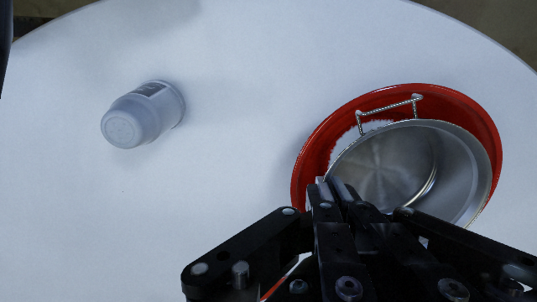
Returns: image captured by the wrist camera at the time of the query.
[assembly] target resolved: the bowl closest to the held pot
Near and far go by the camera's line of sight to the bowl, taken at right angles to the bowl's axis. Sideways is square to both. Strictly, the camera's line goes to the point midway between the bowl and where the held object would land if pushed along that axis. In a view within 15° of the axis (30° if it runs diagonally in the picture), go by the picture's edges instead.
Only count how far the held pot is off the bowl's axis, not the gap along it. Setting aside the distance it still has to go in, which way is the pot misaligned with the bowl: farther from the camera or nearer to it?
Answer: Nearer

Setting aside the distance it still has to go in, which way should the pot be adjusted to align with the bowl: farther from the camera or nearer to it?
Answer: Farther

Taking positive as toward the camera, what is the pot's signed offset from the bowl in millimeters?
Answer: +28 mm
